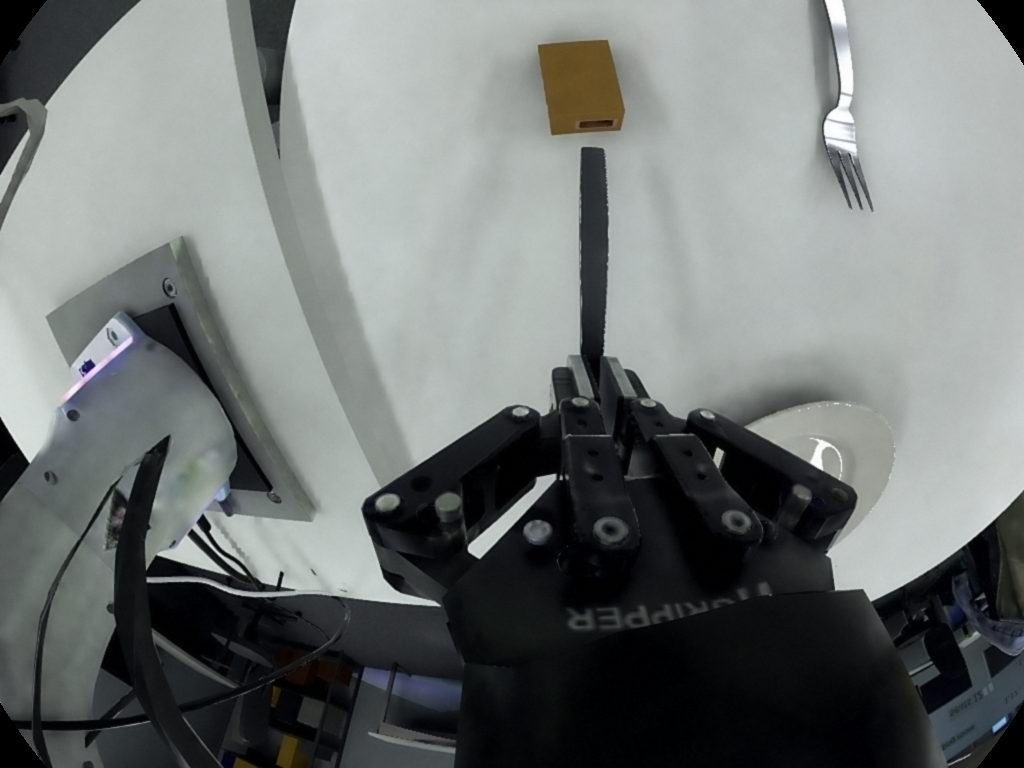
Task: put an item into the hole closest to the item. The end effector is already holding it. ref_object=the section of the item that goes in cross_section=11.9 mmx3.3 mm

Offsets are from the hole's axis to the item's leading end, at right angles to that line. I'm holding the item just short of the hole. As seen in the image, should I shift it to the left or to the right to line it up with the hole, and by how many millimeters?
To the right, 3.4 mm
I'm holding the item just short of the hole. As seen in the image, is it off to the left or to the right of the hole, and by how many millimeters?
To the left, 3.4 mm
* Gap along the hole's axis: 14.1 mm
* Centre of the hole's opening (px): (596, 124)
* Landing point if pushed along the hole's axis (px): (587, 121)
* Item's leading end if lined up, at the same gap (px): (601, 151)
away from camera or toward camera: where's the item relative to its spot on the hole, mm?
toward camera, 3.5 mm
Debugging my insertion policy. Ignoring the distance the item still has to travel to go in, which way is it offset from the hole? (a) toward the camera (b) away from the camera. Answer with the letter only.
a
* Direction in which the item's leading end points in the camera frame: [0.02, -0.99, -0.11]
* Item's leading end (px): (592, 148)
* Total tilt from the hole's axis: 7°
